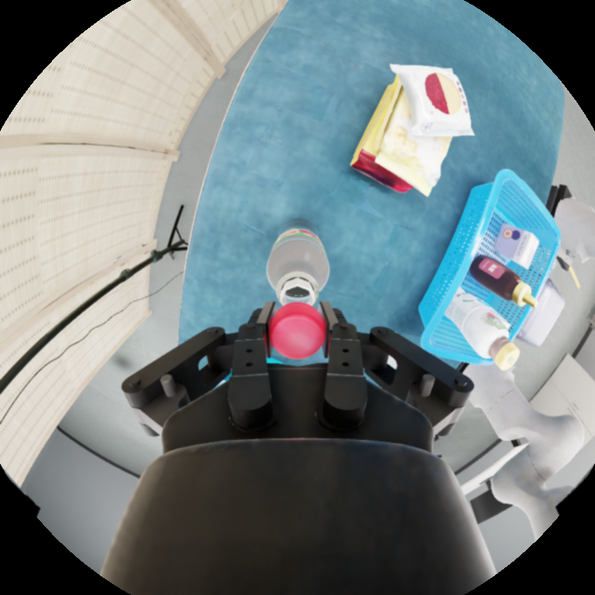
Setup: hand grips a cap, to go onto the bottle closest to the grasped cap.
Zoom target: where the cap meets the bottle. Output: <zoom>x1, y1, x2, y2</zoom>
<zoom>250, 250, 350, 350</zoom>
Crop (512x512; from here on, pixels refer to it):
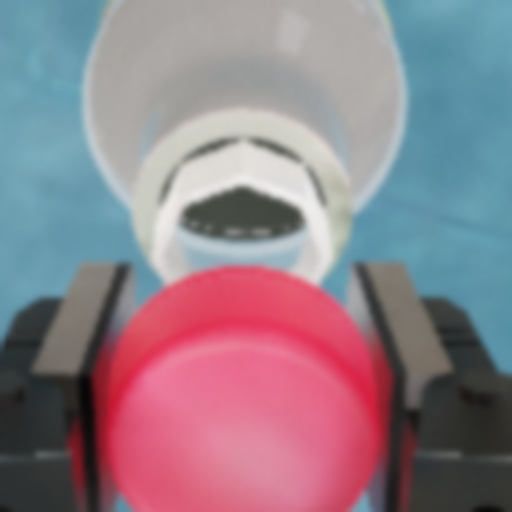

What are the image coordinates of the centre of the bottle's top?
[241, 256]

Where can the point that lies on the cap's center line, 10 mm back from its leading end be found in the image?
[242, 427]

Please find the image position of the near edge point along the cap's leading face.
[243, 264]

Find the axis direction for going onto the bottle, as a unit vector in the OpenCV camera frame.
[0.01, -0.45, 0.89]

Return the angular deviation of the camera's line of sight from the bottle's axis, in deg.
27

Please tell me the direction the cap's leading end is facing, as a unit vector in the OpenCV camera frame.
[0.00, -0.34, 0.94]

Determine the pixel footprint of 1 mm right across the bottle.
7.1

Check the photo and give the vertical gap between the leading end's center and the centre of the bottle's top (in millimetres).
31.9

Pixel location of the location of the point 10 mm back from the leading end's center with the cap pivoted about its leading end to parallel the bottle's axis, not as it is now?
[241, 436]

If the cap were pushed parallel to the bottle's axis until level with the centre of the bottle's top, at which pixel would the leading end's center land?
[243, 260]

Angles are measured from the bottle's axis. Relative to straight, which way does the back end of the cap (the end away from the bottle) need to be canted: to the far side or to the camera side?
Far side

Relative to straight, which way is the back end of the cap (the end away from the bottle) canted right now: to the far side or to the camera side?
Camera side

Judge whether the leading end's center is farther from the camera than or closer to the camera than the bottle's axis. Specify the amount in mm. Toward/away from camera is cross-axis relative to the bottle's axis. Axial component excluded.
0.6 mm farther
